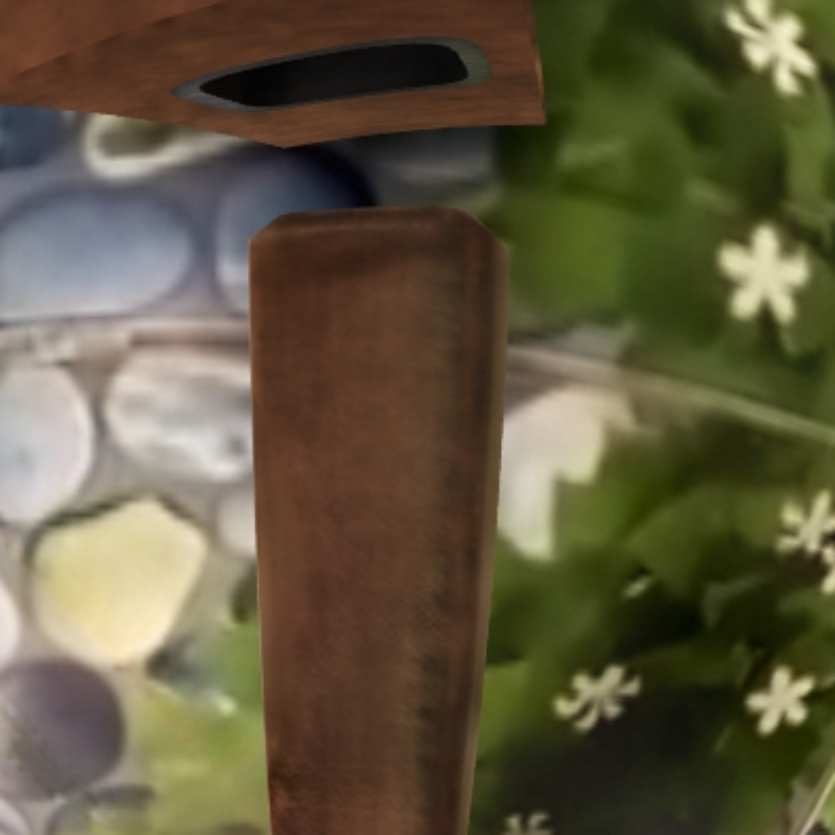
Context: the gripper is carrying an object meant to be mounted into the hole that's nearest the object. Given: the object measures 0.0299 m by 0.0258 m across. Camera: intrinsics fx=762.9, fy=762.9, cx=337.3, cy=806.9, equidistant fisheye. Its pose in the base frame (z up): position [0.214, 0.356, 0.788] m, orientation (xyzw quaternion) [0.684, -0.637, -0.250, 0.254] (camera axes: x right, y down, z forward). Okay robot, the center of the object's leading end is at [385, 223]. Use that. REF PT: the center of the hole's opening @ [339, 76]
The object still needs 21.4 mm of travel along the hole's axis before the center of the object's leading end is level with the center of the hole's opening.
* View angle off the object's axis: 79°
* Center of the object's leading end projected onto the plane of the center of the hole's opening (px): [365, 71]
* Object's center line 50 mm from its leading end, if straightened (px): [418, 567]

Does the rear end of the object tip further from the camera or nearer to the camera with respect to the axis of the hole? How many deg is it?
Nearer, 9°

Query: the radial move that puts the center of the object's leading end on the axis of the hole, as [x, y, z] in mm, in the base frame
[-0.6, 3.1, -1.7]

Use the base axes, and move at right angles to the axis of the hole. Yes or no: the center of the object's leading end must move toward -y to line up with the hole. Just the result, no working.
No

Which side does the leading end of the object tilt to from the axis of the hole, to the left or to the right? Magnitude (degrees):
Right, 7°

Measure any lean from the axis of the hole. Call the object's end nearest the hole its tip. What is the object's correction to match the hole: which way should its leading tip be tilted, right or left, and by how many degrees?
Left, 7 degrees

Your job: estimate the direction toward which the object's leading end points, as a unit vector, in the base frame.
[0.99, 0.06, -0.16]

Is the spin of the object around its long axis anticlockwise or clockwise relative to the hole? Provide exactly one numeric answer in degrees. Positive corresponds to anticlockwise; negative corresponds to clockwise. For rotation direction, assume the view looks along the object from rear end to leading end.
+3
